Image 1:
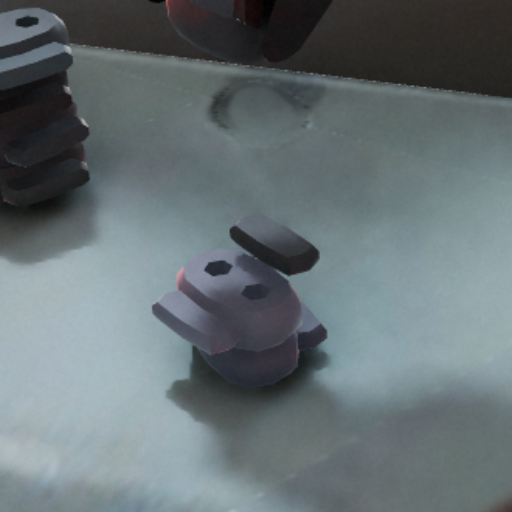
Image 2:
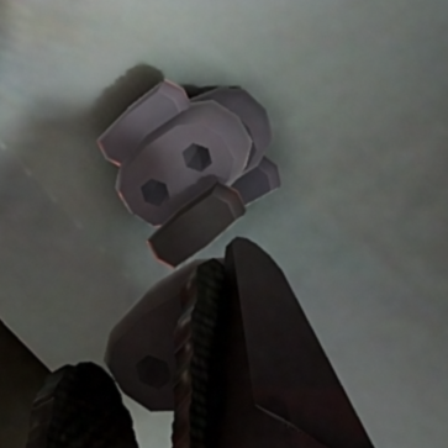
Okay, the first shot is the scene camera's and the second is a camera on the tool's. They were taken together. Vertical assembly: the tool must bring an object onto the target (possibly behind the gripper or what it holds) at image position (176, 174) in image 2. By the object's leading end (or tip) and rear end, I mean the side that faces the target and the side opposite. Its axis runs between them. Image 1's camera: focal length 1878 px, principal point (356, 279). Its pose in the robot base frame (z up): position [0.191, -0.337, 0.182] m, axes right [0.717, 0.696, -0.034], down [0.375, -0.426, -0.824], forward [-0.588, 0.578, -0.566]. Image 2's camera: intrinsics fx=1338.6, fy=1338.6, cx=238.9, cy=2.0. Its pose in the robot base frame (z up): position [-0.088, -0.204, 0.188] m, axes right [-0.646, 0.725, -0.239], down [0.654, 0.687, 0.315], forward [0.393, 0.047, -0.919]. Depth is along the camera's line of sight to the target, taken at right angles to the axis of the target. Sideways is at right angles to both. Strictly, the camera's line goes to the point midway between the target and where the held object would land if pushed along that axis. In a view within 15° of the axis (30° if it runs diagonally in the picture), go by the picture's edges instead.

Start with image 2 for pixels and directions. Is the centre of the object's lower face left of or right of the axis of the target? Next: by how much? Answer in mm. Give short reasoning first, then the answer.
Leading end at (198, 318), target at (176, 174)
Gap along the axis ≈ 34.8 mm
Pushed straight on, it lands at (263, 188)
Its miss has a component of 82.5 px right
Scale that way ≈ 7.0 px/mm
Offset = 82.5 / 7.0 = 11.8 mm
=> Right, 11.8 mm
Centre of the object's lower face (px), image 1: (232, 35)
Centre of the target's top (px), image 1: (236, 279)
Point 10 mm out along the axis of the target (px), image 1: (231, 224)
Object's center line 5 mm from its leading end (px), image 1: (230, 5)
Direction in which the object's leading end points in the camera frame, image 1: [0.03, 0.81, 0.58]
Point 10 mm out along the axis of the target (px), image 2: (155, 206)
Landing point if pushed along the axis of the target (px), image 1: (248, 233)
